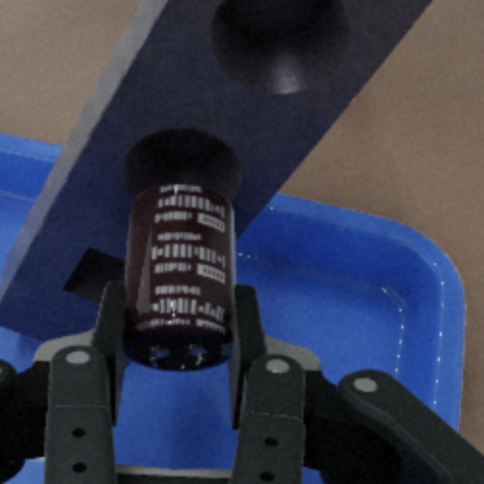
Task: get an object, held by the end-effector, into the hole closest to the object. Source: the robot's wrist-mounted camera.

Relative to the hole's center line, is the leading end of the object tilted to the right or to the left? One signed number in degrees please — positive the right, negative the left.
-1
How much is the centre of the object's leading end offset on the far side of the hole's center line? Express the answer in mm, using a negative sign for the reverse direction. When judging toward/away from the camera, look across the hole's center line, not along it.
7.6
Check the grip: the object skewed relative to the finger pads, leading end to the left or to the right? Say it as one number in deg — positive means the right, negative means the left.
-1
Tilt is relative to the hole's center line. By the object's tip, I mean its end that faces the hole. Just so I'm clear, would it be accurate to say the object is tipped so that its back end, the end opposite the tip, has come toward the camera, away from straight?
No
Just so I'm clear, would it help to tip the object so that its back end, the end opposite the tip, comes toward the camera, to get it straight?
Yes
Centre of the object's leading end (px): x=182, y=211
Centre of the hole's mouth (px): x=181, y=177
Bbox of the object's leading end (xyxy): [130, 180, 233, 239]
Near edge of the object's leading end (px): x=183, y=180
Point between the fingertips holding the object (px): x=179, y=312
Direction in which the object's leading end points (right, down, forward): [0.06, -0.83, 0.55]
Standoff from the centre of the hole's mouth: 6.4 mm
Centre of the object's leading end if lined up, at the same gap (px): x=181, y=191
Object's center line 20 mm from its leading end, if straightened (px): x=179, y=262
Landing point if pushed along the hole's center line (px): x=182, y=196
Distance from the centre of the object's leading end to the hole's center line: 7.6 mm
